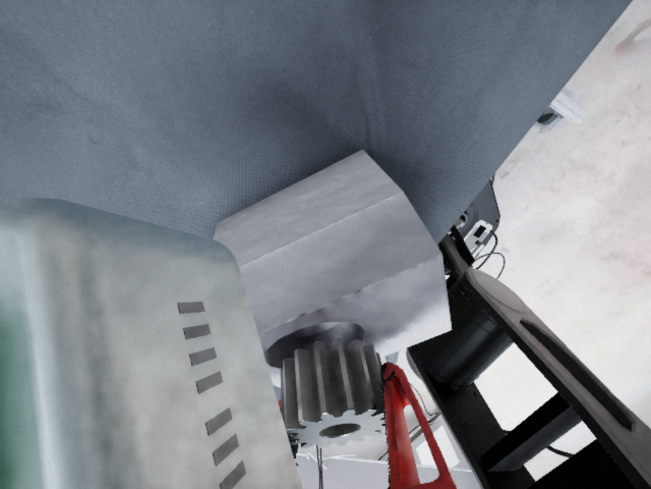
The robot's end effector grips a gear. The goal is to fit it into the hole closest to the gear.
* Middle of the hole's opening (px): [316, 347]
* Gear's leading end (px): [330, 363]
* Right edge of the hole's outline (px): [365, 333]
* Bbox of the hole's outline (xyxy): [264, 321, 364, 369]
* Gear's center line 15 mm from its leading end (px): [335, 400]
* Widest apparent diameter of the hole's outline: 103 px
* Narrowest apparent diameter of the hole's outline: 40 px
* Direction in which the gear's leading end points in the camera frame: [-0.13, -0.69, 0.71]
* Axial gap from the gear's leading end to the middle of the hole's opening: 5.9 mm
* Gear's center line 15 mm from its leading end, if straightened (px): [340, 401]
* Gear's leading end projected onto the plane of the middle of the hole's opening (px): [326, 350]
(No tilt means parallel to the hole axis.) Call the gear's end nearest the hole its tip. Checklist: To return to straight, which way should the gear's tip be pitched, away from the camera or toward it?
The tip should be pitched 7° toward the camera.
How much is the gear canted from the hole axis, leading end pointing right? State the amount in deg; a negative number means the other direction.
6
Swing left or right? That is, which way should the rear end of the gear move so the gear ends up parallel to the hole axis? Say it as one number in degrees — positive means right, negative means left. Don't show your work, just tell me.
6
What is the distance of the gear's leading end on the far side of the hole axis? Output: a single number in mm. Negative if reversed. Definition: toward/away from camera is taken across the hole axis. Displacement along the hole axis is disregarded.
6.5
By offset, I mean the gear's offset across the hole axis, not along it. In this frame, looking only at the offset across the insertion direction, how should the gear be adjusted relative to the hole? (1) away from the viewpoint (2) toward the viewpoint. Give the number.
2
